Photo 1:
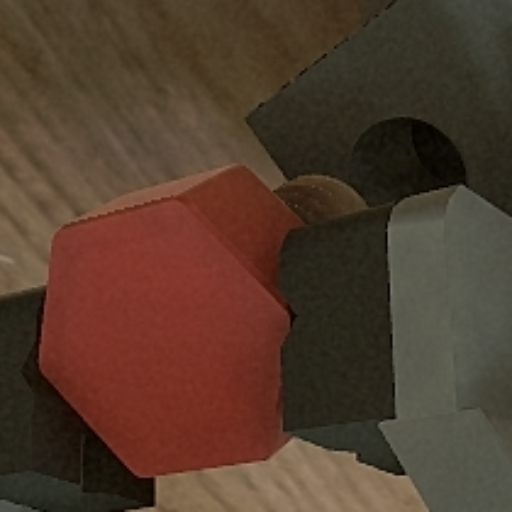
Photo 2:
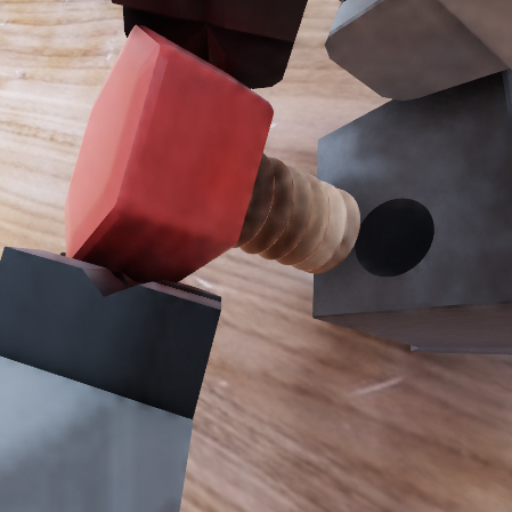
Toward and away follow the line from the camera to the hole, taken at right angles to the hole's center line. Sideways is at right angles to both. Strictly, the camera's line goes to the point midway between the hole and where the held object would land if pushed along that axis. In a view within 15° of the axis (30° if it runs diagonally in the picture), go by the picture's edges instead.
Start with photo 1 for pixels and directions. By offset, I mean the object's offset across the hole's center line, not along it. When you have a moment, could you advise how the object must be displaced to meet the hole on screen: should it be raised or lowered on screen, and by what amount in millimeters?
Raised, 2.2 mm
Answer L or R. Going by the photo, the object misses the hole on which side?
L
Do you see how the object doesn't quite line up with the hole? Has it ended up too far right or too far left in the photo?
It's ended up too far left.
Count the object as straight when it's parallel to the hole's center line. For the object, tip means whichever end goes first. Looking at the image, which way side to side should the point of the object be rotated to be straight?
Left
